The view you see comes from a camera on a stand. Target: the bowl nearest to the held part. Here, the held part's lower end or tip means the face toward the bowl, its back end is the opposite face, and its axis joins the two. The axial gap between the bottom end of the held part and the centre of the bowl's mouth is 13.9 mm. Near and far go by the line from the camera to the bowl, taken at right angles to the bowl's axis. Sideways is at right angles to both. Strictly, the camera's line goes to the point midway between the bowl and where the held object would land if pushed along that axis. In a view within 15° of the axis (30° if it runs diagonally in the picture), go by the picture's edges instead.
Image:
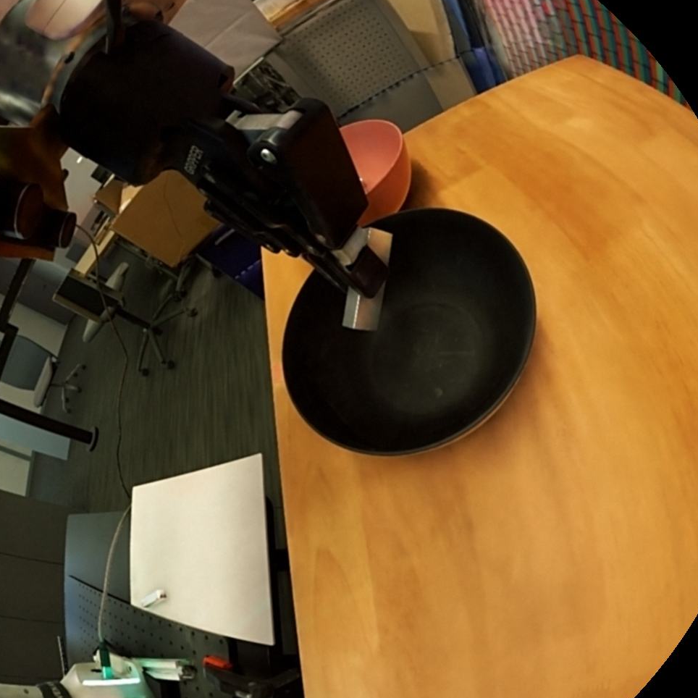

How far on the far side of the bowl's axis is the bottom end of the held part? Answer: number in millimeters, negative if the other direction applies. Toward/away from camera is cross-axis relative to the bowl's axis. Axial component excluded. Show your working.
Lower end at [379, 282], bowl at [391, 310]
Gap along the axis ≈ 13.9 mm
Pushed straight in, it lands at [388, 294]
Its miss has a component of 14.1 px away from the camera
Scale that way ≈ 1.26 px/mm
Offset = 14.1 / 1.26 = 11.2 mm
Answer: 11.2
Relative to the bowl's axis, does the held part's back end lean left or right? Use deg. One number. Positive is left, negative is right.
31
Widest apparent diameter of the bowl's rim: 267 px
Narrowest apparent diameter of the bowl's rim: 221 px
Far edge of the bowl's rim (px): [338, 244]
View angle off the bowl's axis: 39°
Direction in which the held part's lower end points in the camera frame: [0.93, 0.06, 0.36]
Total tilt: 31°
